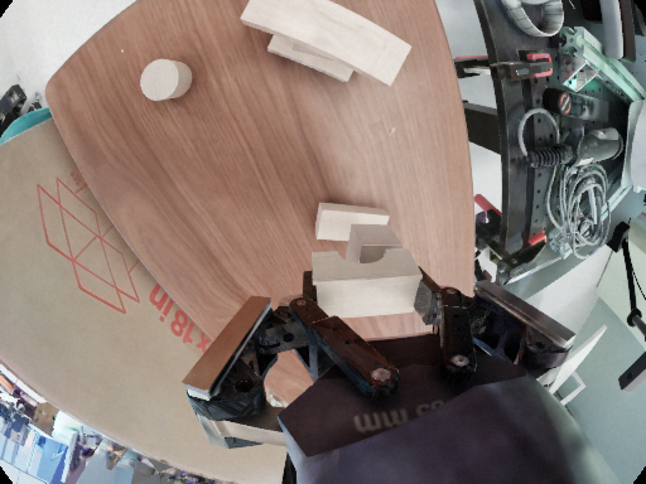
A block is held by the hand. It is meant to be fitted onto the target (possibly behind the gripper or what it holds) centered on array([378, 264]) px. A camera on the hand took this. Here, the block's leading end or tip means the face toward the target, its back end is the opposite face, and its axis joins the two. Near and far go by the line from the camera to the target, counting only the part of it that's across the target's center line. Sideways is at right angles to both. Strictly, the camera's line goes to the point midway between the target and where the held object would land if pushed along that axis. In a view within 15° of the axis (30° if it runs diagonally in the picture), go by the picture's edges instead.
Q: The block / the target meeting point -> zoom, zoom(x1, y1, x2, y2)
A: zoom(220, 190, 400, 370)
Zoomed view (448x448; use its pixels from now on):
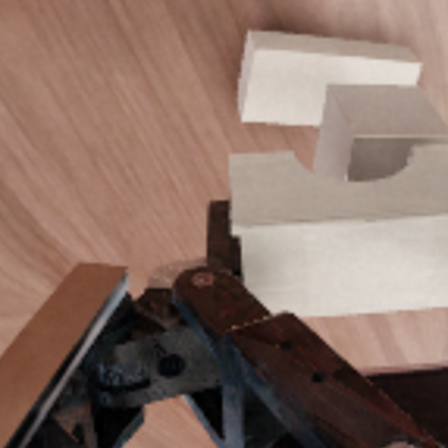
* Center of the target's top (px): (395, 184)
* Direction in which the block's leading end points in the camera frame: [-0.06, -0.51, 0.86]
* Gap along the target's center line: 4 mm
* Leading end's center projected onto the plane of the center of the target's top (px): (344, 187)
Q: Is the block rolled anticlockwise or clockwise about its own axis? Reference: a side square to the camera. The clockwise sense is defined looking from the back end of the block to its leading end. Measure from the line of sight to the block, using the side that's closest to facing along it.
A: Clockwise
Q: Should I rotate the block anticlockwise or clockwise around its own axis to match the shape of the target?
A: Clockwise
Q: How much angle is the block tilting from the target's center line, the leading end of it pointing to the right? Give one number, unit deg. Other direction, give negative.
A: +4.0
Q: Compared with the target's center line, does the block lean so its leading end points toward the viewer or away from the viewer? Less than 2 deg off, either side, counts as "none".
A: Away
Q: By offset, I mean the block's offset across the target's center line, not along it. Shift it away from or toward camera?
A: Away
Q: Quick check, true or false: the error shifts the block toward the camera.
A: True
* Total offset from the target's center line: 14 mm
